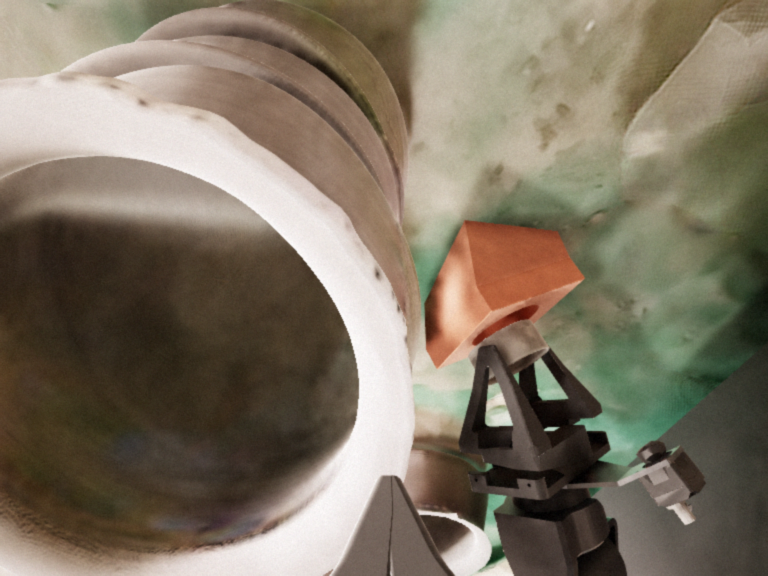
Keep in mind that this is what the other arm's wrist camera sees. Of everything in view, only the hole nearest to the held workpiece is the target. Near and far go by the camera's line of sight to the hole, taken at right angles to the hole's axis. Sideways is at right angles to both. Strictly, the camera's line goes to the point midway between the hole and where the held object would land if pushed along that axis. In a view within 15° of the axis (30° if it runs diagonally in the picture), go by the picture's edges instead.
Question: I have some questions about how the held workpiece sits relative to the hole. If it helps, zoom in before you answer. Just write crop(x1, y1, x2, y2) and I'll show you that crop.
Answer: crop(410, 260, 570, 420)
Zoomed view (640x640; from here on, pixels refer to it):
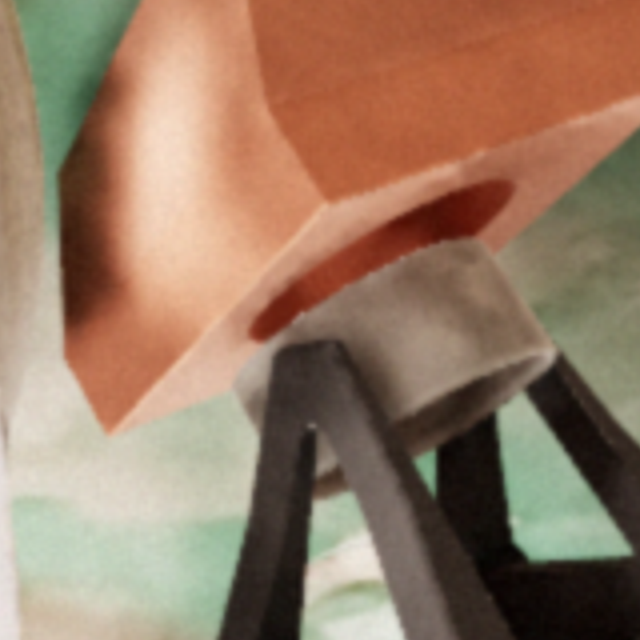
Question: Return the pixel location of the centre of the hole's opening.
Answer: (381, 263)
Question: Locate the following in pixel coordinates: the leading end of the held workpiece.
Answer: (356, 316)
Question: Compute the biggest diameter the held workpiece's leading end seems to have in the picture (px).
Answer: 291
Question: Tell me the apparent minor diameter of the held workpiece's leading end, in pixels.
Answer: 60
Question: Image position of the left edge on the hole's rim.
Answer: (250, 339)
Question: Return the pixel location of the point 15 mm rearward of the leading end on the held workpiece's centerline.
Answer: (397, 381)
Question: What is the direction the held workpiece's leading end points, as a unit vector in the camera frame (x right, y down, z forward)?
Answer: [-0.44, -0.80, 0.40]
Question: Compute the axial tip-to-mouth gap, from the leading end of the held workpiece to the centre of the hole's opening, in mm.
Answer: 8.8
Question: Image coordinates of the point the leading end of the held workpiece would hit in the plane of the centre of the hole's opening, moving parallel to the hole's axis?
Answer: (333, 279)
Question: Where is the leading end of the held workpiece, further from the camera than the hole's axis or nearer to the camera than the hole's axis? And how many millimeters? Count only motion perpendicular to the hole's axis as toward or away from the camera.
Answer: Can't tell exactly from this view: probably between 19.0 mm nearer and 2.0 mm nearer. I'd look again from closer, or from another side.
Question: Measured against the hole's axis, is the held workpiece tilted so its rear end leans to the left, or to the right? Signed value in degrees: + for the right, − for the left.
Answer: +1
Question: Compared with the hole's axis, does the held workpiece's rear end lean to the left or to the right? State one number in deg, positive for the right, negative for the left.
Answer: +1
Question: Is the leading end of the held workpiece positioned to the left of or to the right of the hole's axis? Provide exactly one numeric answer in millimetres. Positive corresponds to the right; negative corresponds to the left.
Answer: -9.9
